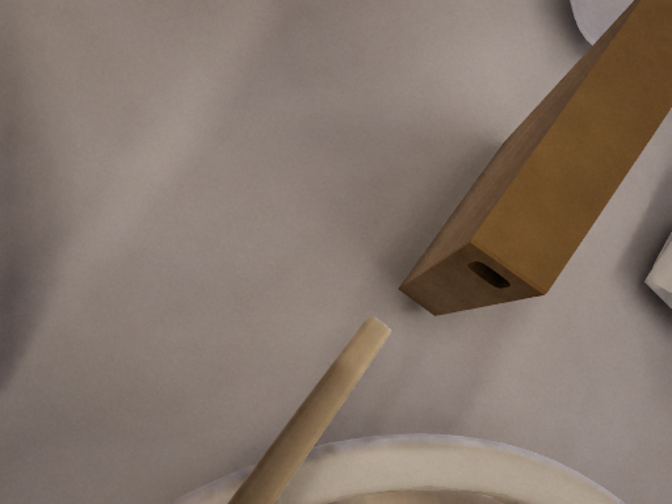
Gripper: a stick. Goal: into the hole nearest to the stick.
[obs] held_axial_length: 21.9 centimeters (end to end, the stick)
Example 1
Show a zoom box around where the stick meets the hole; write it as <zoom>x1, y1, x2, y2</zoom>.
<zoom>170, 94, 580, 504</zoom>
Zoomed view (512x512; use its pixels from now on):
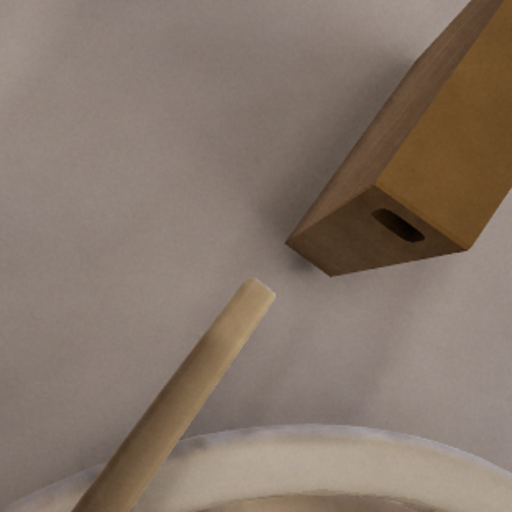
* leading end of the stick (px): (260, 287)
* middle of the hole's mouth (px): (397, 225)
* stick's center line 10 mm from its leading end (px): (204, 365)
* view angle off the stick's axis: 77 degrees
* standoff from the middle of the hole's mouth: 17 mm
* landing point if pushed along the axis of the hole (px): (351, 161)
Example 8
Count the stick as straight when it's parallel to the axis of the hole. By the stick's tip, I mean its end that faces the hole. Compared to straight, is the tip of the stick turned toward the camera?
No
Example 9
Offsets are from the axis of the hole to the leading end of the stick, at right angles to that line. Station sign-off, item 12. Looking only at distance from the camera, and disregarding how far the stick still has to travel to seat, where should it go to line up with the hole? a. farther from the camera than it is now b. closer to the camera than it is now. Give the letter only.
a
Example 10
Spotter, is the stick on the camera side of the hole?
Yes
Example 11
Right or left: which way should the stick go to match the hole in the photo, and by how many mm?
Right, 8 mm
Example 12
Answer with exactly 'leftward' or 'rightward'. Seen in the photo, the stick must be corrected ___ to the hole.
rightward
